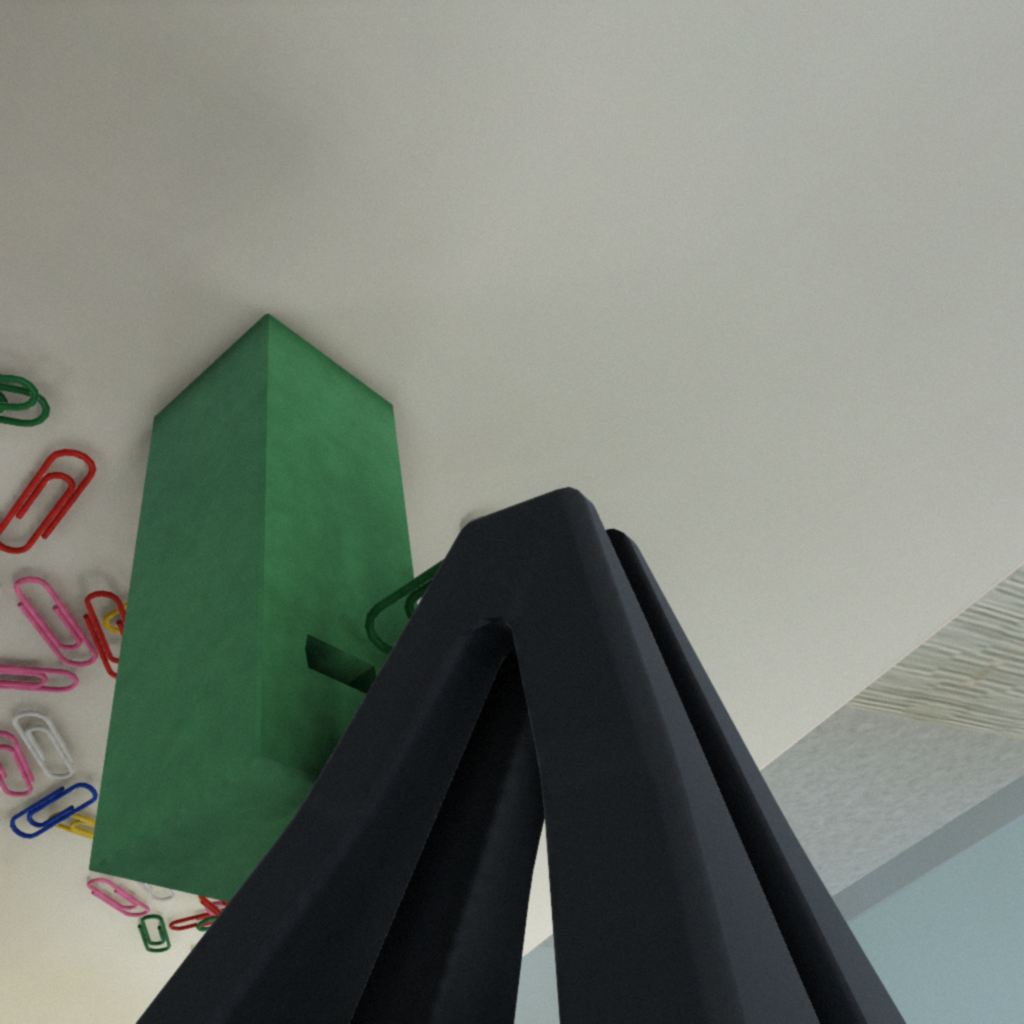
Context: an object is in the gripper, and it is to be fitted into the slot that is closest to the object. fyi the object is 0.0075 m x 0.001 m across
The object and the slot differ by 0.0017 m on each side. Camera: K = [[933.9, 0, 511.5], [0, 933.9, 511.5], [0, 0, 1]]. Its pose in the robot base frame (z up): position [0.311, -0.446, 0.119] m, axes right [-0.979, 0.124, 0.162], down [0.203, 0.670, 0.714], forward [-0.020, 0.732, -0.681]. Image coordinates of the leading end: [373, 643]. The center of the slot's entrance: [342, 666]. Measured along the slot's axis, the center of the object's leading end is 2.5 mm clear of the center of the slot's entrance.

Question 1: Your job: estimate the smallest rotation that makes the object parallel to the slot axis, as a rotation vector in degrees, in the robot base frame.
[0, 1, 2]
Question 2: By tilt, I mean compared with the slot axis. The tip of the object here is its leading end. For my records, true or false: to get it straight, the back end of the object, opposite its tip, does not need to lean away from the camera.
True
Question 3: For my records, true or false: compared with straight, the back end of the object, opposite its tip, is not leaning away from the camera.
False
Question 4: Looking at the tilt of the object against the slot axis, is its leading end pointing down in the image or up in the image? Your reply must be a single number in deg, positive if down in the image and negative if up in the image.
-1
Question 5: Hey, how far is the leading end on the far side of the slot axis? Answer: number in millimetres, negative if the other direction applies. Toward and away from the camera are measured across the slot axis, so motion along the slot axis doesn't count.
3.7
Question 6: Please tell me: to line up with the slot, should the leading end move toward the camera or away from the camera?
toward
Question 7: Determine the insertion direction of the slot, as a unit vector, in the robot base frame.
[0.84, 0.54, 0.00]
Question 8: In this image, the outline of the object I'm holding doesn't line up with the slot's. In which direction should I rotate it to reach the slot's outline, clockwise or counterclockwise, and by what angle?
Counterclockwise, 27°.
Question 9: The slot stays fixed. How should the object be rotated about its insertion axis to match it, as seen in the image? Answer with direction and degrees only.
counterclockwise 27 degrees
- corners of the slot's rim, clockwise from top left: [304, 632], [376, 667], [379, 699], [305, 666]
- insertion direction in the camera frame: [-0.76, 0.53, 0.38]
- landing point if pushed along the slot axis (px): [357, 653]
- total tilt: 3 deg
